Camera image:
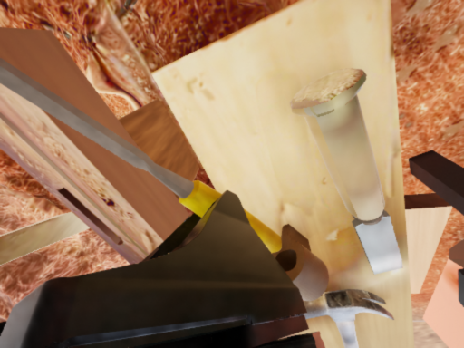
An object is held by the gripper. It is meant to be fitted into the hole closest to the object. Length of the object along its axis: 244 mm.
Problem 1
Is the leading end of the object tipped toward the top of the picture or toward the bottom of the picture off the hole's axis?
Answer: up
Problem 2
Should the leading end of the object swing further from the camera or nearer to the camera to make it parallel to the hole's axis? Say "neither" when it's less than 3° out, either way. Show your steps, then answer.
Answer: If it were straight, the object would be seen about 50° from end-on
It's seen about 35° from end-on
Its rear end leans 50 - 35 = 15° nearer to the camera, so its leading end points further from the camera
Answer: nearer
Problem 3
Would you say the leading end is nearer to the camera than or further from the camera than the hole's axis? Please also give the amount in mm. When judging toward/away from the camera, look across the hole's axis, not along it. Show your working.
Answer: Leading end at [274, 245], hole at [285, 260]
Gap along the axis ≈ 12.9 mm
Pushed straight in, it lands at [282, 251]
Its miss has a component of 7.0 px further from the camera
Scale that way ≈ 0.76 px/mm
Offset = 7.0 / 0.76 = 9.2 mm
Answer: further, 9.2 mm
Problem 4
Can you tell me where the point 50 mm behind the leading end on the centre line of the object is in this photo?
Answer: [243, 226]
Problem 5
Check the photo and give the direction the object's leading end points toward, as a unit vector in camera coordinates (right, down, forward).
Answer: [0.64, 0.53, 0.56]
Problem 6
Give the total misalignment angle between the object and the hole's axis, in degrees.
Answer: 15°
